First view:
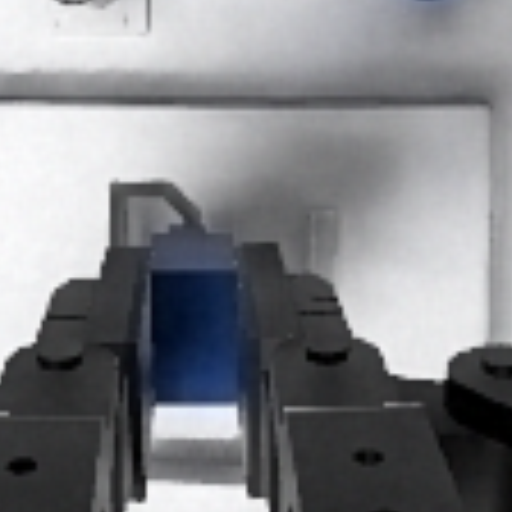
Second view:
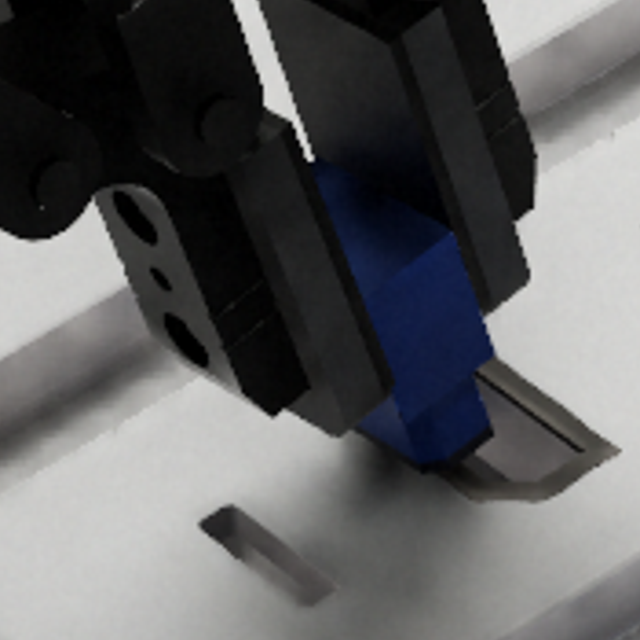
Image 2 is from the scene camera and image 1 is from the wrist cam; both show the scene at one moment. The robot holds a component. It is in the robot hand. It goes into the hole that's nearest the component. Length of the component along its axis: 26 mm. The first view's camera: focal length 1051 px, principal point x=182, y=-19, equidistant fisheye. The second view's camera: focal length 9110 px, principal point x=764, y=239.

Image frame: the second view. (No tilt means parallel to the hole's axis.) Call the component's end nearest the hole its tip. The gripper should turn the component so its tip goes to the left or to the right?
So the tip goes to the left.

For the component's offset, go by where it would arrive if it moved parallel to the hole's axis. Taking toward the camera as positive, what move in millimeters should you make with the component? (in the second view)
-2.3 mm

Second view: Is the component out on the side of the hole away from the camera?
No

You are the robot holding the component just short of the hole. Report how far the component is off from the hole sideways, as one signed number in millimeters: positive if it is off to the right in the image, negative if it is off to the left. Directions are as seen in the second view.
-6.9 mm

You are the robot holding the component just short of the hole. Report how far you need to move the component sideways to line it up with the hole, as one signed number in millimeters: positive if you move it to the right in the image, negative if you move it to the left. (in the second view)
+6.9 mm

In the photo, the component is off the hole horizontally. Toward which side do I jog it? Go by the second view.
The right side
